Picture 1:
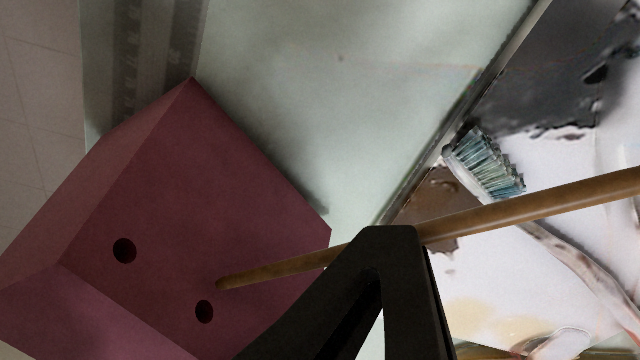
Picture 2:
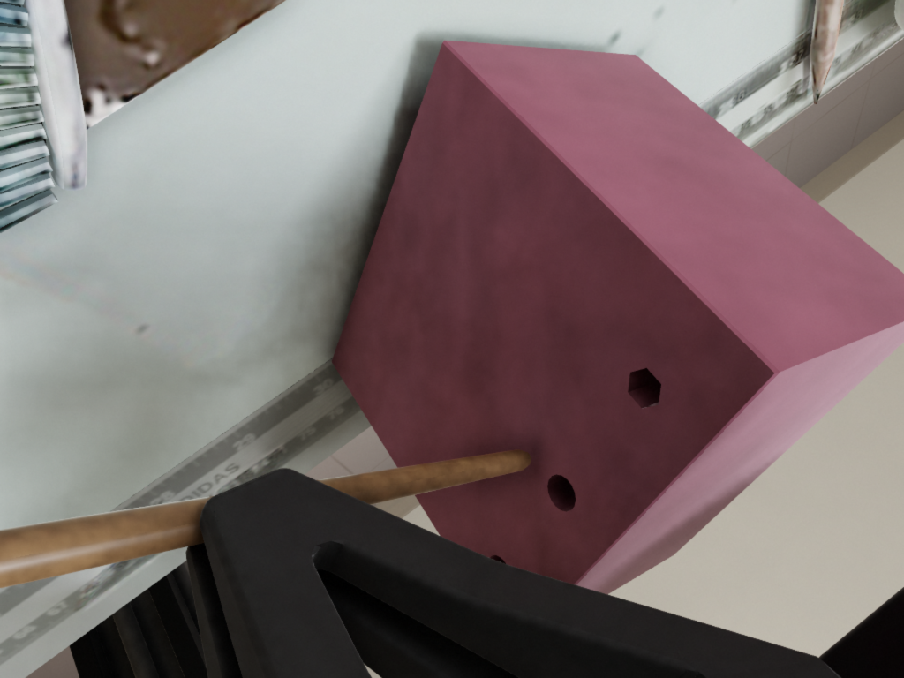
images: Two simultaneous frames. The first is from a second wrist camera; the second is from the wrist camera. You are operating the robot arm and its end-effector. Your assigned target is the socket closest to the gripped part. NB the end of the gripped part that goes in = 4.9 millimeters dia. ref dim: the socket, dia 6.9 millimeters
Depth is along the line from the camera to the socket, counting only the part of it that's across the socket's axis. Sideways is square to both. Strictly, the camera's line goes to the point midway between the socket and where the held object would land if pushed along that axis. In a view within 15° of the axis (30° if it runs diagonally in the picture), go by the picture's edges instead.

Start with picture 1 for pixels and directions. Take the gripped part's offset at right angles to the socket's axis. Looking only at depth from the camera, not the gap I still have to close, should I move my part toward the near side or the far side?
Toward the near side.

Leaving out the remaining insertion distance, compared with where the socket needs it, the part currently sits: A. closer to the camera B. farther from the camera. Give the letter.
B

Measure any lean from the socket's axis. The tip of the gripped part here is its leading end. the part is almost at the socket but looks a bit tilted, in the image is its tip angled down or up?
its tip is angled up.

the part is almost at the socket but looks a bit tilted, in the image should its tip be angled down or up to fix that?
its tip should be angled down.

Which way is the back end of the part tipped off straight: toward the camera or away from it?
The back end is tipped away from the camera.

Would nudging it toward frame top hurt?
Yes
